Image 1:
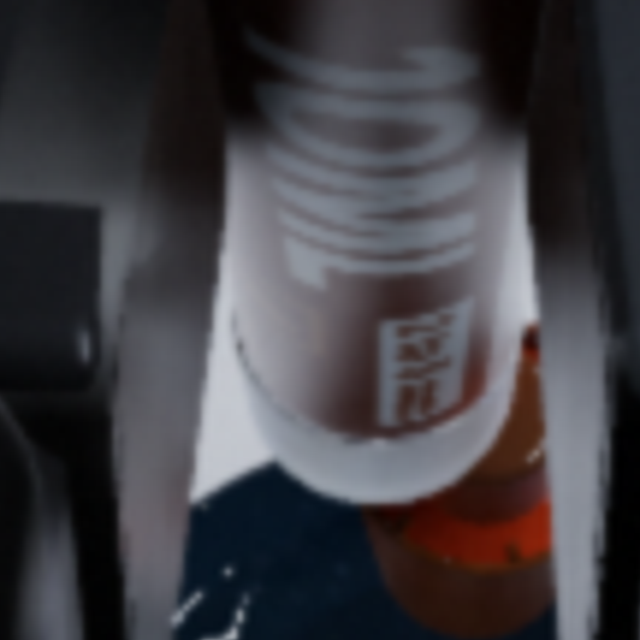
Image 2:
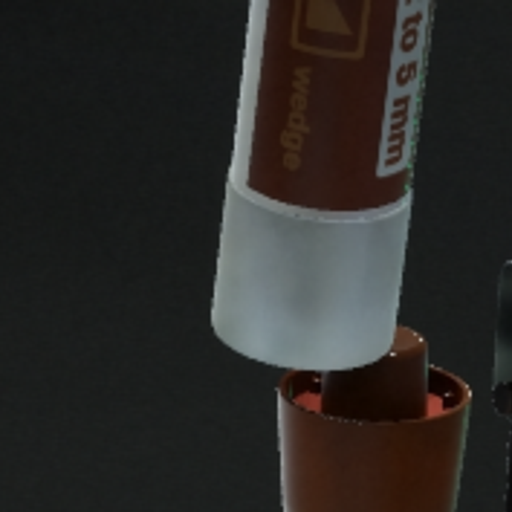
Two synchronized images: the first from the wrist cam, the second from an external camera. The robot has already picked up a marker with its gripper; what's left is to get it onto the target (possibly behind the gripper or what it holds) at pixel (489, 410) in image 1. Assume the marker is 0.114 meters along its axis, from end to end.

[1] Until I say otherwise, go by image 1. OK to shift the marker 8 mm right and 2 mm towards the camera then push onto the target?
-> Not yet. Tilt the marker's top 7.1 degrees away from the camera, pivoting on its leading end. Then make that move, and push it straight on.
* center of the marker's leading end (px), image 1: (378, 373)
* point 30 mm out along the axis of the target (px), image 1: (511, 208)
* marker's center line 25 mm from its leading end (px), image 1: (378, 255)
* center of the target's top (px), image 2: (376, 337)
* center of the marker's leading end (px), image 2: (302, 331)
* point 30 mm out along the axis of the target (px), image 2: (390, 42)
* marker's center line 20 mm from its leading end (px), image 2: (325, 143)
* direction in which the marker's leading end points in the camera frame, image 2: [-0.10, 0.89, 0.45]
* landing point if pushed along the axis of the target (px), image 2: (301, 342)
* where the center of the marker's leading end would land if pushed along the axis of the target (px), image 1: (378, 380)
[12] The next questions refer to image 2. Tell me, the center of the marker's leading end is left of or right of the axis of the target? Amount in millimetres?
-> 7 mm left
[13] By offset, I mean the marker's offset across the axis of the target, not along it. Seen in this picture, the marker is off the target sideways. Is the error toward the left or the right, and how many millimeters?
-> Toward the left, 7 mm
